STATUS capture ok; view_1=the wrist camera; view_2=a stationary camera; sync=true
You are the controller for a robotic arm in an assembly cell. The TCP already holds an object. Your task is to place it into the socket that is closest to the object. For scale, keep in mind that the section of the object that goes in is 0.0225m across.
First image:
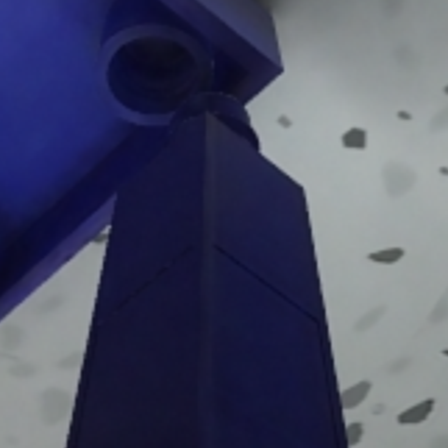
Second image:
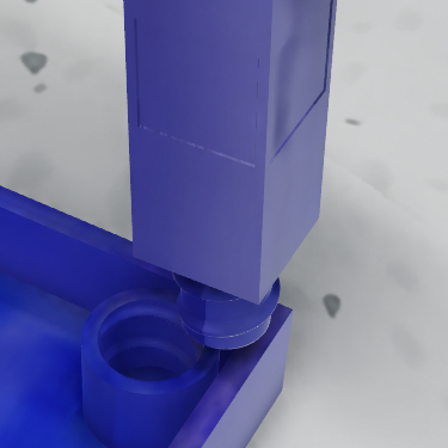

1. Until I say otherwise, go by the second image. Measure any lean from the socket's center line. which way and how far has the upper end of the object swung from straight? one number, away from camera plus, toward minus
+2°
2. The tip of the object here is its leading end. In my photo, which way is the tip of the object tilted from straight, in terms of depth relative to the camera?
Toward the camera
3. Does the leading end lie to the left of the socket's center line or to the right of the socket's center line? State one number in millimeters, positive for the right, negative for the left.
+16.9
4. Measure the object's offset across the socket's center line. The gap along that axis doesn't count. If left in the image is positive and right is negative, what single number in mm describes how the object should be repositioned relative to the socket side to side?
+16.9 mm
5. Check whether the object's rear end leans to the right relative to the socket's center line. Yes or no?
no
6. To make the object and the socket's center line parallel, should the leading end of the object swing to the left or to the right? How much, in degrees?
2° left
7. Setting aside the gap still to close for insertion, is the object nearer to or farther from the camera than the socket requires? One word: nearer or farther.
nearer
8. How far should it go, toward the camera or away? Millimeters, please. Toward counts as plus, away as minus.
-2.1 mm
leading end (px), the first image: [211, 124]
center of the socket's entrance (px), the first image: [153, 76]
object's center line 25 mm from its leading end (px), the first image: [210, 188]
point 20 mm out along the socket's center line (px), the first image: [148, 122]
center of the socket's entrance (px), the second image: [151, 339]
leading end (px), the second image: [225, 317]
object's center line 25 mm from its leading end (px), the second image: [227, 238]
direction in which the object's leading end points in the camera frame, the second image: [-0.01, 0.70, 0.71]
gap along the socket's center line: 11.8 mm
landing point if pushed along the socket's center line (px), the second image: [222, 350]
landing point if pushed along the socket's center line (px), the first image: [210, 97]
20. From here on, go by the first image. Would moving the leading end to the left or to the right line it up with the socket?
left
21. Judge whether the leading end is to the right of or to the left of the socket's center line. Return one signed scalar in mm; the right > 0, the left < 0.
+15.8
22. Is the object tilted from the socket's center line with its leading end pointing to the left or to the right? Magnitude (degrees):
2° right
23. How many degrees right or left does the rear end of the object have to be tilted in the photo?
2° right.
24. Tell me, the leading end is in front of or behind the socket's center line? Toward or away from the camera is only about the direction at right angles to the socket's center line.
behind
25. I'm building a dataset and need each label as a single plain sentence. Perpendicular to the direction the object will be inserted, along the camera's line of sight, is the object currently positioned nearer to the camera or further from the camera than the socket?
It is positioned further from the camera.
